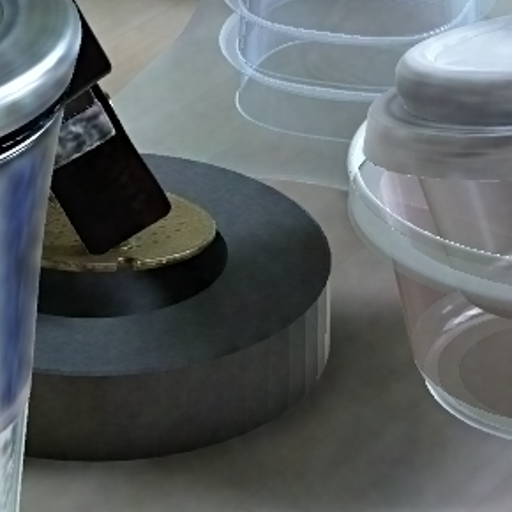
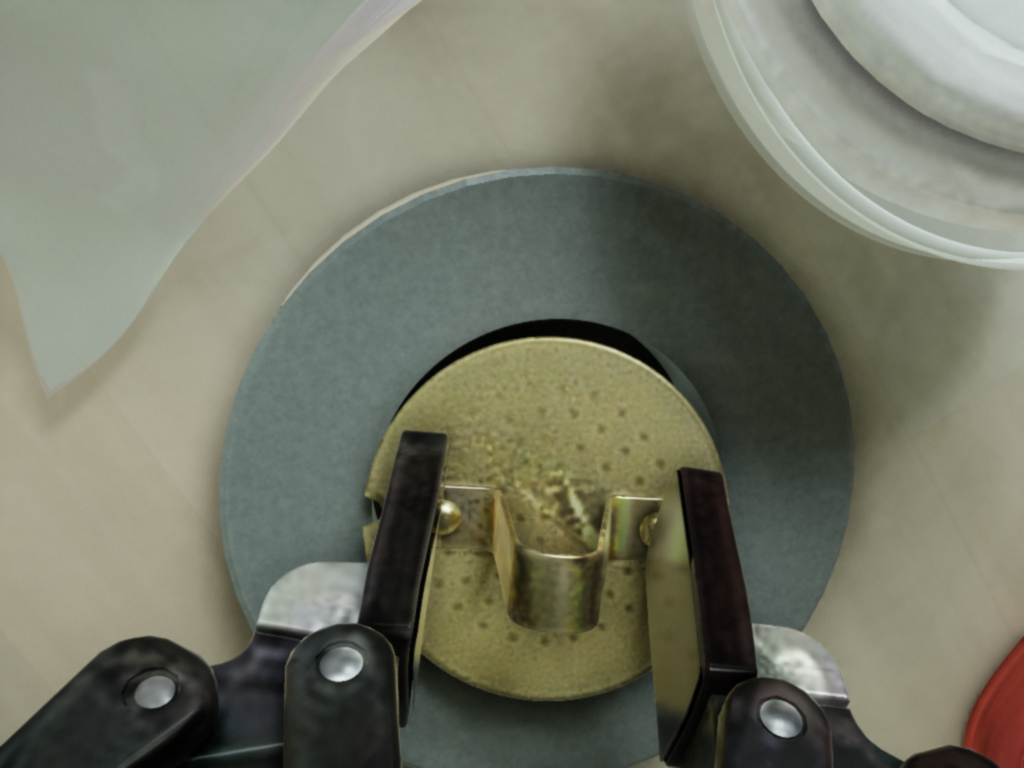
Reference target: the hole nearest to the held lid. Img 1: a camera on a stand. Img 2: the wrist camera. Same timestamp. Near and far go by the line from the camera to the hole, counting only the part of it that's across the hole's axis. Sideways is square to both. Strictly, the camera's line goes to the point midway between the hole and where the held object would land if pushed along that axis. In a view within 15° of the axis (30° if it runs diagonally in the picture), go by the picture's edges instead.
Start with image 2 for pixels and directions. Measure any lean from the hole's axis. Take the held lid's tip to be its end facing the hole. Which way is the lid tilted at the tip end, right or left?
Right
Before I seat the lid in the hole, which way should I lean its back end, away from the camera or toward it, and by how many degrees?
Away from the camera, by 9.4 degrees.
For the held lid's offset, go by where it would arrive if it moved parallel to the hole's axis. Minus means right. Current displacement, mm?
3 mm
